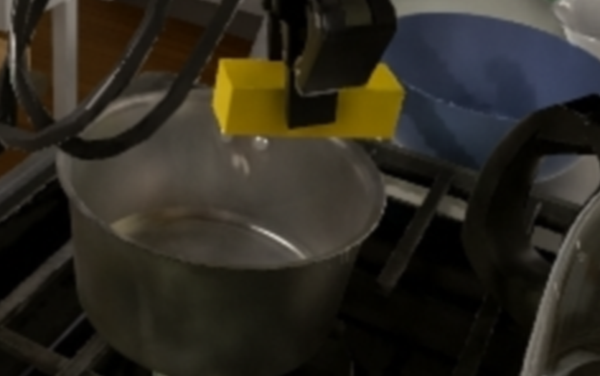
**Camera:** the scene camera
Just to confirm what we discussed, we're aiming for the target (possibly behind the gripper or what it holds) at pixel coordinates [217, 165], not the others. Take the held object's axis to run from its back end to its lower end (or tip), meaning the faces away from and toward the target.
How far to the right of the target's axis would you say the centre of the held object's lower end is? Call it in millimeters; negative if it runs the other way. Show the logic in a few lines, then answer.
Lower end at (301, 122), target at (217, 165)
Gap along the axis ≈ 24.6 mm
Pushed straight in, it lands at (294, 166)
Its miss has a component of 75.9 px right
Scale that way ≈ 2.12 px/mm
Offset = 75.9 / 2.12 = 35.8 mm
=> +35.8

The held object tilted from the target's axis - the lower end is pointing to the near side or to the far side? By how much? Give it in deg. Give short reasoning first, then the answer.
If it were straight, the held object would be seen about 61° from end-on
It's seen about 60° from end-on
Its back end leans 61 - 60 = 1° to the near side, so its lower end points to the far side
=> 1° to the far side

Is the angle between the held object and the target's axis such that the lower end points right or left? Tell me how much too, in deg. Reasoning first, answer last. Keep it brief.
Lower end at (301, 122)
10 mm back along its center line: (304, 104)
If it were straight, that would be at (303, 103)
The difference has a component of 1.0 px right
At about 2.2 px/mm, that's 1.0 / 2.2 = 0.5 mm
Its back end leans asin(0.5 / 10) = 3° that way, so its lower end points left
=> 3° left

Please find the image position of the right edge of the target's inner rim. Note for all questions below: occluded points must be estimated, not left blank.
(377, 191)

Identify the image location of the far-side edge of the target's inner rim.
(232, 94)

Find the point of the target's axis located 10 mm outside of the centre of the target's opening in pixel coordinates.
(219, 147)
